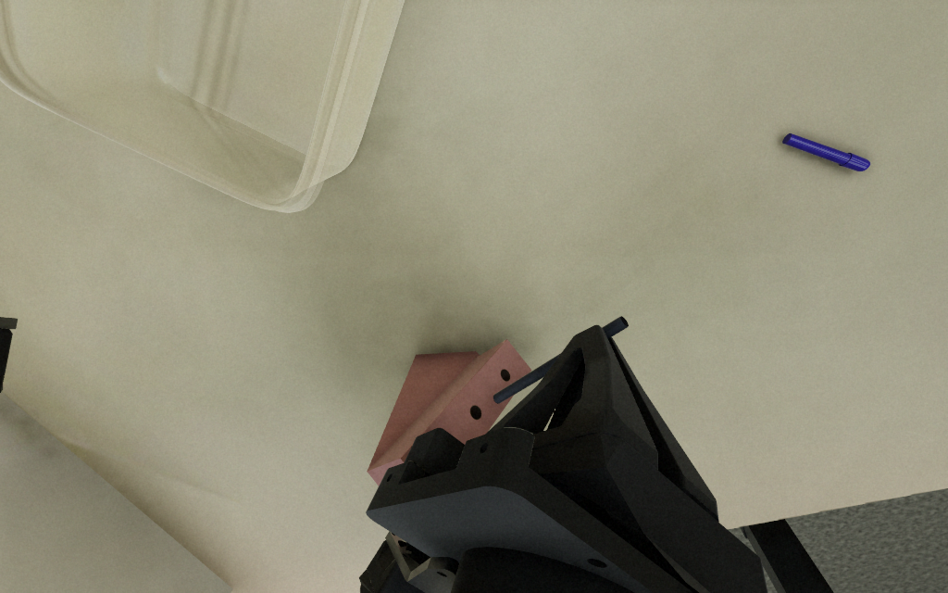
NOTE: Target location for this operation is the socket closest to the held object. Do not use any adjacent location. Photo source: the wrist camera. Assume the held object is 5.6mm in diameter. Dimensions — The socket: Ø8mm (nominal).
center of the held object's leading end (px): (496, 399)
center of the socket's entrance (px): (475, 412)
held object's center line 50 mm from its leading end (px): (566, 356)
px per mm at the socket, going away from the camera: 1.3
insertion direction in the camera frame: [-0.59, 0.46, 0.66]
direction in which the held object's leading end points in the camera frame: [-0.64, 0.55, 0.53]
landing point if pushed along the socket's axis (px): (469, 411)
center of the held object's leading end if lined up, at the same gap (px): (502, 400)
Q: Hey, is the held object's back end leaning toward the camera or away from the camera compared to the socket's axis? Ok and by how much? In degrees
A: away, 8 deg
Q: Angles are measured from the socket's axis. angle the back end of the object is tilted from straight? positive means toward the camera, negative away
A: -8°
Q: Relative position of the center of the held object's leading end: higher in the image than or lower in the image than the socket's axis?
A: higher
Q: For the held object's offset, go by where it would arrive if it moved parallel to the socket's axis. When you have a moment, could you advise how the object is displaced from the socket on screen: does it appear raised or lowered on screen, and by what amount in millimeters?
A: Raised, 2.0 mm
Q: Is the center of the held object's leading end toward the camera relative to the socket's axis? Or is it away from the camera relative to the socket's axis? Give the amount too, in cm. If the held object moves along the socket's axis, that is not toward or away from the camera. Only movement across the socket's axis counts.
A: toward, 0.39 cm
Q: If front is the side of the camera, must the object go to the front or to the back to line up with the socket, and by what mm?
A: To the back, 3.9 mm.
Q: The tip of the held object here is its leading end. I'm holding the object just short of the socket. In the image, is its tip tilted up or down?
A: Down
